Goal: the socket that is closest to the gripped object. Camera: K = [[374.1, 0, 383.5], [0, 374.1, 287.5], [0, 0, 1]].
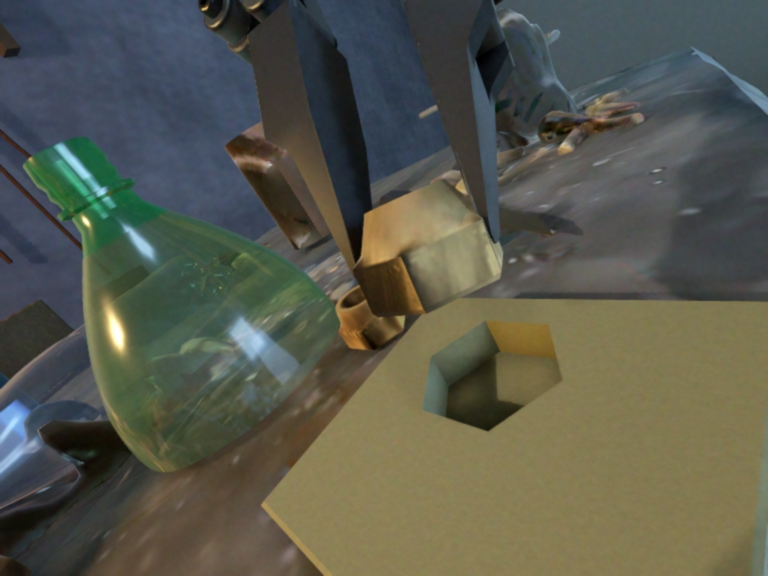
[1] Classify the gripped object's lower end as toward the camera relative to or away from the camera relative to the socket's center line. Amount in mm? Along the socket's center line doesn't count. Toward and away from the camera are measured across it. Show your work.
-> Leading end at (441, 287), socket at (486, 366)
Gap along the axis ≈ 23.6 mm
Pushed straight in, it lands at (487, 374)
Its miss has a component of 7.5 px toward the camera
Scale that way ≈ 3.16 px/mm
Offset = 7.5 / 3.16 = 2.4 mm
Final answer: toward, 2.4 mm
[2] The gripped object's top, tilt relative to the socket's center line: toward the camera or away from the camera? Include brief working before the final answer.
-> If it were straight, the gripped object would be seen about 63° from end-on
It's seen about 77° from end-on
Its top leans 77 - 63 = 14° away from the camera, so its leading end points toward the camera
Final answer: away
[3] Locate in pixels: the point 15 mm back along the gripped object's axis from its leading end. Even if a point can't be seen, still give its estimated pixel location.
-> (410, 213)
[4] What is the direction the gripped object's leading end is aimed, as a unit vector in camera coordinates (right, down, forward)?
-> [0.40, 0.90, 0.18]
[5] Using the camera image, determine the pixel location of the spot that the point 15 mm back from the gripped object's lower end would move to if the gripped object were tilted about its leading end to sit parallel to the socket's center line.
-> (405, 219)
